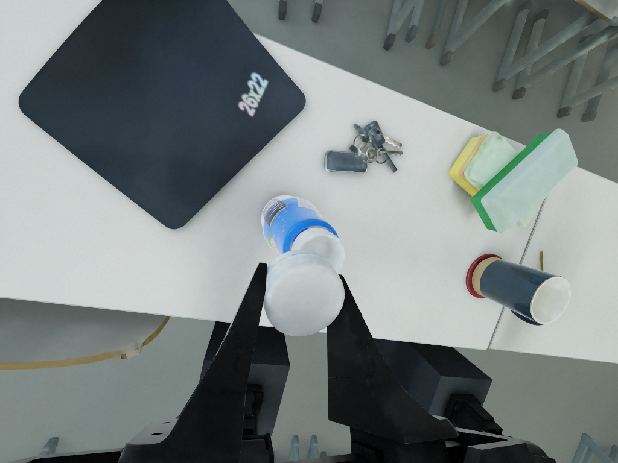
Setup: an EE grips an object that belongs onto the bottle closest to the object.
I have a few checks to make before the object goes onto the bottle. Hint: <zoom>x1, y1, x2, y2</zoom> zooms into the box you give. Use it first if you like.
<zoom>170, 160, 370, 360</zoom>
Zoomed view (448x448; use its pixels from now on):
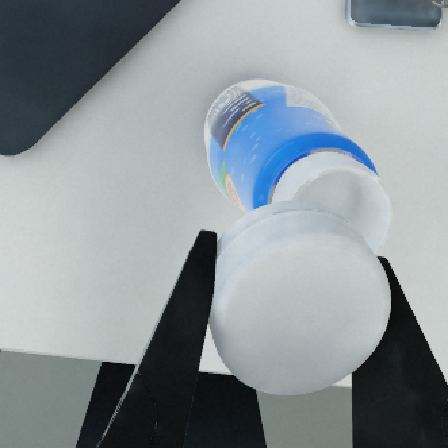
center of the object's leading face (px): (286, 275)
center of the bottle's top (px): (339, 220)
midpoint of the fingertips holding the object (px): (283, 249)
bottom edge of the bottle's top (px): (338, 273)
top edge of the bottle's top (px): (339, 164)
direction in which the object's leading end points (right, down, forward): [-0.27, -0.29, 0.92]
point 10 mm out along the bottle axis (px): (348, 230)
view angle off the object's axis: 31.8 degrees
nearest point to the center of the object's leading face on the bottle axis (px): (360, 242)
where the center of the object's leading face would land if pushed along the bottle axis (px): (274, 248)

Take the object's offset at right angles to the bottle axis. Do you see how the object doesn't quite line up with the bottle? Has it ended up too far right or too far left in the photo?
It's ended up too far left.

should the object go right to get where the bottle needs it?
yes

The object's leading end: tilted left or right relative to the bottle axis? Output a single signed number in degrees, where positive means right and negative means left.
-3.3

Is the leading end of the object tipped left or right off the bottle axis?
left

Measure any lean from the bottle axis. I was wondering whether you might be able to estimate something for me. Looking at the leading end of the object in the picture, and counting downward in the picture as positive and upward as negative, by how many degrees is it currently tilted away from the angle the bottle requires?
-6.5°

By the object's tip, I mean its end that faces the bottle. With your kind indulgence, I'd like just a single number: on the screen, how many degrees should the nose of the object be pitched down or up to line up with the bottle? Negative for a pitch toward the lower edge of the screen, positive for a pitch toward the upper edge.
-6.5°

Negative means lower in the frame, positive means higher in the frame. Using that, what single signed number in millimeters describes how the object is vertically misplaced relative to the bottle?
-7.1 mm

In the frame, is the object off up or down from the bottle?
down
